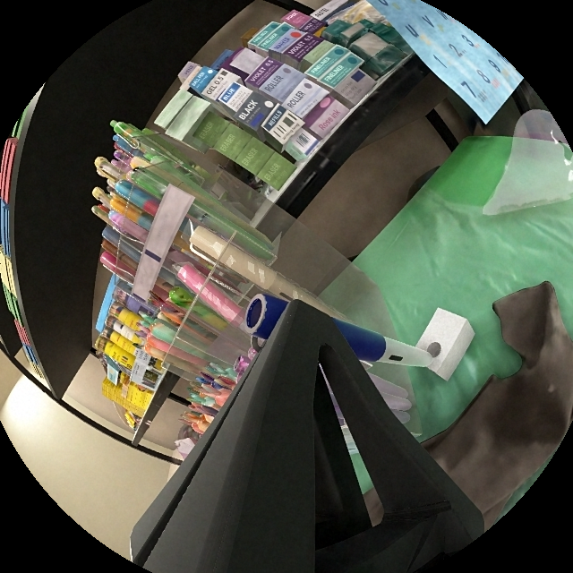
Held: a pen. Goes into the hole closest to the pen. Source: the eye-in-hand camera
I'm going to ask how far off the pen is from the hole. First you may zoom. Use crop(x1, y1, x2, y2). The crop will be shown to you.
crop(360, 310, 460, 410)
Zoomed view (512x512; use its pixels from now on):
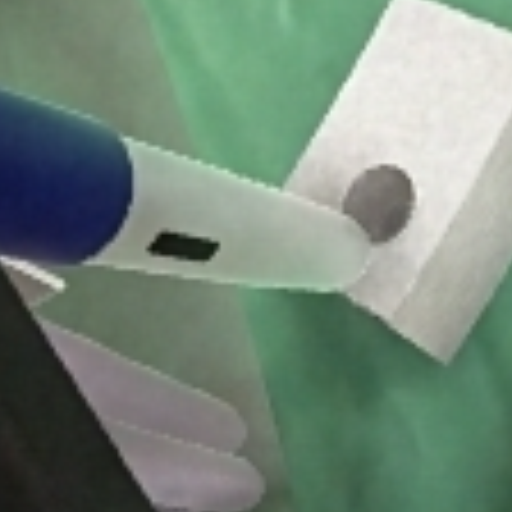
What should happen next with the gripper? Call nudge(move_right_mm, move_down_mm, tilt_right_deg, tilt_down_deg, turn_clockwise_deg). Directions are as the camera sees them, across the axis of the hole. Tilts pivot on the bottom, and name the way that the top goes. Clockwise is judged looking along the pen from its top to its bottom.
nudge(7.4, -4.9, 2, -14, 0)
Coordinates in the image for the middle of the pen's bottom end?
[344, 254]
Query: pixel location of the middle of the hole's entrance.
[377, 204]
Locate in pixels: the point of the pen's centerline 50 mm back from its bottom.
[208, 224]
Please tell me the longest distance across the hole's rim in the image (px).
85 px
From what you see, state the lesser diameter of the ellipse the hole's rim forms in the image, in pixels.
68 px
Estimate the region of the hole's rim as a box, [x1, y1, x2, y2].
[341, 164, 415, 245]
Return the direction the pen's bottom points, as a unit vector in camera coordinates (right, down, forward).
[0.79, 0.33, 0.51]
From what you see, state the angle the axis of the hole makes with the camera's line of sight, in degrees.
29.0°
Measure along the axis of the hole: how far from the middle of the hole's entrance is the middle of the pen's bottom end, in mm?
3 mm
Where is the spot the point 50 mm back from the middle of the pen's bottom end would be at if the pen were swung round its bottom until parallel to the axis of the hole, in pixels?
[177, 129]
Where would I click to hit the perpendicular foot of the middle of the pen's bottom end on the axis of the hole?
[371, 198]
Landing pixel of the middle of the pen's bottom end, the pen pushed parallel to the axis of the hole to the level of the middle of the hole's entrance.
[351, 260]
